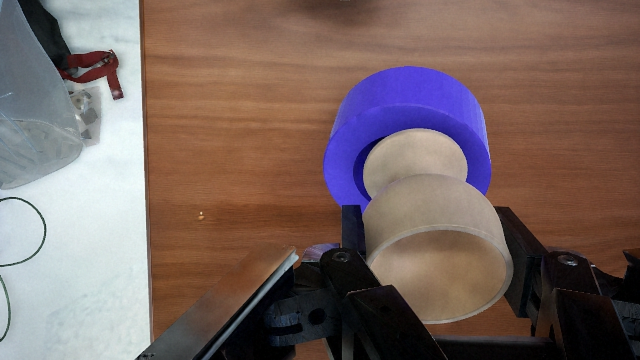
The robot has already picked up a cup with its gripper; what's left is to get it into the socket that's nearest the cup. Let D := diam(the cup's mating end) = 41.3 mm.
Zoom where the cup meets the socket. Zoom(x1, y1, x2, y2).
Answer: zoom(260, 50, 570, 360)
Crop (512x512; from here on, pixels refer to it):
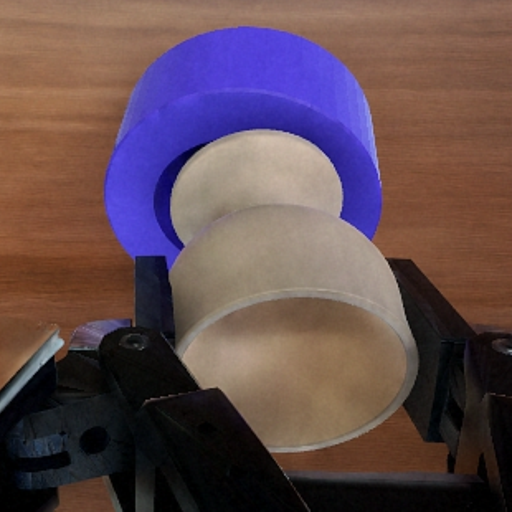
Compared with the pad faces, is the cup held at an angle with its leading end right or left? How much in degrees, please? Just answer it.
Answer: 0°
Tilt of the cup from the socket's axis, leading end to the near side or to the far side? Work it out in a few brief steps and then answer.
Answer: If it were straight, the cup would be seen about 38° from end-on
It's seen about 37° from end-on
Its rear end leans 38 - 37 = 1° to the near side, so its leading end points to the far side
Answer: far side
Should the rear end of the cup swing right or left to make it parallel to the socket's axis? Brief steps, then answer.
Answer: Leading end at (253, 198)
50 mm back along its center line: (284, 349)
If it were straight, that would be at (243, 352)
The difference has a component of 40.0 px right
At about 5.21 px/mm, that's 40.0 / 5.21 = 7.7 mm
Its rear end leans asin(7.7 / 50) = 9° that way, so its leading end points left
Answer: left
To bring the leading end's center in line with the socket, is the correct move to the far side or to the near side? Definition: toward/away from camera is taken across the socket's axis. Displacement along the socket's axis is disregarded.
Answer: far side
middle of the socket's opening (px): (237, 209)
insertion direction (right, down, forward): [0.19, -0.63, 0.75]
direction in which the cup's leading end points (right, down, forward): [0.04, -0.61, 0.79]
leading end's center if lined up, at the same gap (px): (236, 219)
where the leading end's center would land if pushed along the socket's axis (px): (254, 188)
